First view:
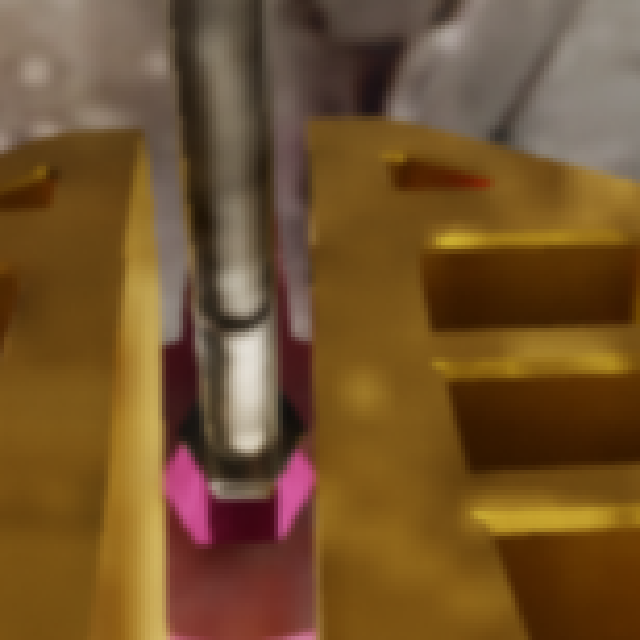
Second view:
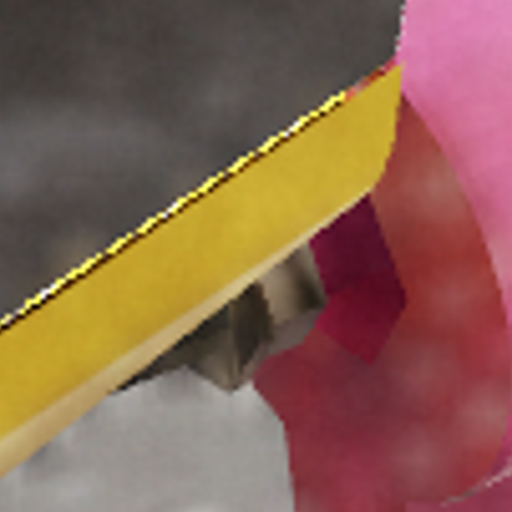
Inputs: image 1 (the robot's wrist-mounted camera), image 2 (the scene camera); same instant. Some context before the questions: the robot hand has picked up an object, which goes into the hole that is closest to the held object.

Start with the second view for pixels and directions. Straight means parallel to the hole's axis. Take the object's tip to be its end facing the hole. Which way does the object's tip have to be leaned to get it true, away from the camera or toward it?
Toward

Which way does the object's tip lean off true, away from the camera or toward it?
Away

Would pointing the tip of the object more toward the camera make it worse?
No

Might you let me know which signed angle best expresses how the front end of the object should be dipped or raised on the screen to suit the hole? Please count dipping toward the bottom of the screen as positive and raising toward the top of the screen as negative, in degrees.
-4°

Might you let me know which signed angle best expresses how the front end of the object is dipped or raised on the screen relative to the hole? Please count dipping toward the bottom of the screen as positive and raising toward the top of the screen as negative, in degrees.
+4°
